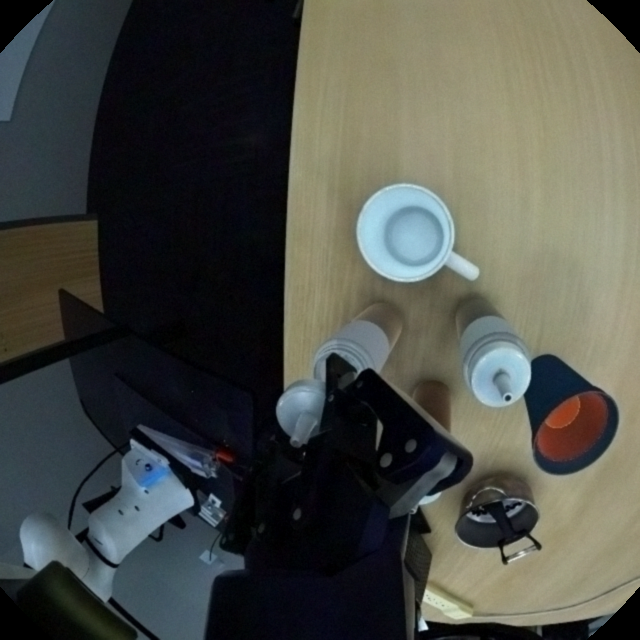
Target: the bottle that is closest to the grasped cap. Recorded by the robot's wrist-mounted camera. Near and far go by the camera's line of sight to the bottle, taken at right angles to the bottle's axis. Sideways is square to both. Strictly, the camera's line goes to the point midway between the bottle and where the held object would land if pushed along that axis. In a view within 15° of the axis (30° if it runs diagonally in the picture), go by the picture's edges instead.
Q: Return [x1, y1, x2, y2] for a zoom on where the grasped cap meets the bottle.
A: [260, 320, 410, 470]
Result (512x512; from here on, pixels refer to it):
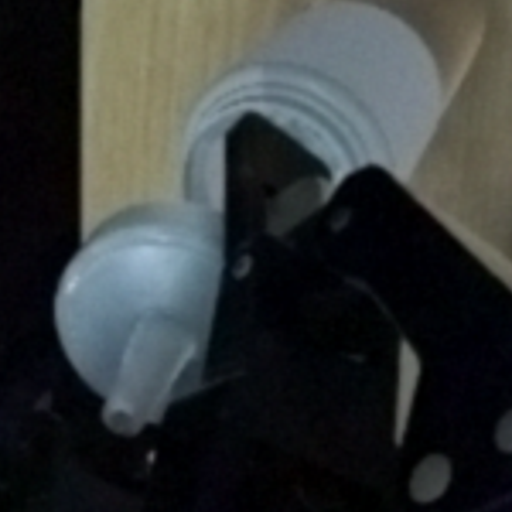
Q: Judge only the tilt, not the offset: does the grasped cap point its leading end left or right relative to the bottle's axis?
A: Left
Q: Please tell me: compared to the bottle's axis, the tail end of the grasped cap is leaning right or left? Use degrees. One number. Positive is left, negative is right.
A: -7.1
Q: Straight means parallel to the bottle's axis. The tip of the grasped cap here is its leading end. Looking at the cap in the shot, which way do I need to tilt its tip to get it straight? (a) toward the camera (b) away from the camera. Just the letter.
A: a
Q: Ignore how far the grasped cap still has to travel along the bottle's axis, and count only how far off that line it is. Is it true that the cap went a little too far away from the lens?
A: Yes
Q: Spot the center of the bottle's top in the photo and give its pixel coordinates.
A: (258, 199)
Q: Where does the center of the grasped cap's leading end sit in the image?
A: (183, 303)
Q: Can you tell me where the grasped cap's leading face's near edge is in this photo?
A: (248, 225)
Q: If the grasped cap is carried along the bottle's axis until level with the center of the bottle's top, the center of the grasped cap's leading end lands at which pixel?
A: (256, 216)
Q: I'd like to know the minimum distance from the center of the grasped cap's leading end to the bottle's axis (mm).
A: 4 mm
